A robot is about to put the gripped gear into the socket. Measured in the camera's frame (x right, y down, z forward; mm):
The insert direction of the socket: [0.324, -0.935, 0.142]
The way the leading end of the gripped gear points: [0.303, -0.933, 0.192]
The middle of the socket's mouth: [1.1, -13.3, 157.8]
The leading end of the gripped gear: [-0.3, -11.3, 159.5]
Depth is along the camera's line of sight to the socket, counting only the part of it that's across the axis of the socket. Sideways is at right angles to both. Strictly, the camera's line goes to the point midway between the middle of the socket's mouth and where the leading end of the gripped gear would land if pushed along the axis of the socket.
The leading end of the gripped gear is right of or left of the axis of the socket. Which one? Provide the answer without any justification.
left
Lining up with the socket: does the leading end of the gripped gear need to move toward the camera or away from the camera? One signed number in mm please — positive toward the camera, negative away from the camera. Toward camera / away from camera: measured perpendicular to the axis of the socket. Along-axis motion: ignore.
2.1
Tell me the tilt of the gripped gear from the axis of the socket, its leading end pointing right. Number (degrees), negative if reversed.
-1
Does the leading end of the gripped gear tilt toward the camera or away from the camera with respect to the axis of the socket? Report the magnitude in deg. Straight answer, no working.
3° away
